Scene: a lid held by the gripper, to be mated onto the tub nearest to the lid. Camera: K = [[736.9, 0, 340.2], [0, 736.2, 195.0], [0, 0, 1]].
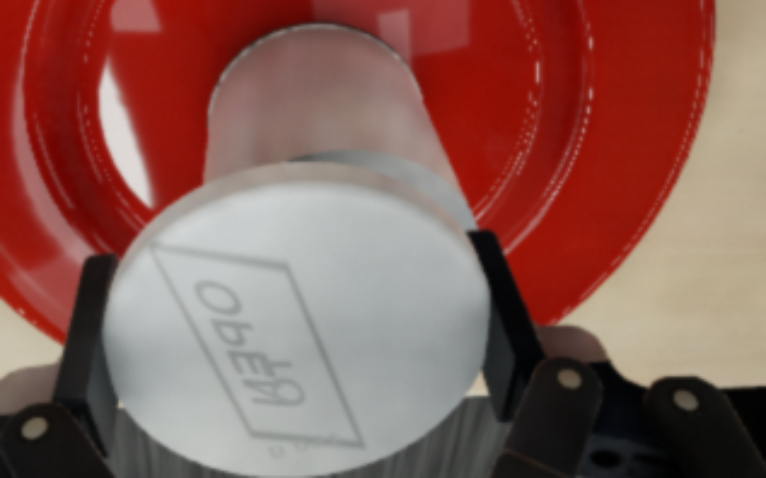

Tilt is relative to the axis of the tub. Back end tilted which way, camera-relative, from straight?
Toward the camera.
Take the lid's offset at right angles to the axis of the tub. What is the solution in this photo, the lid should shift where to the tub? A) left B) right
B
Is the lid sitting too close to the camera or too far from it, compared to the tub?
Too close
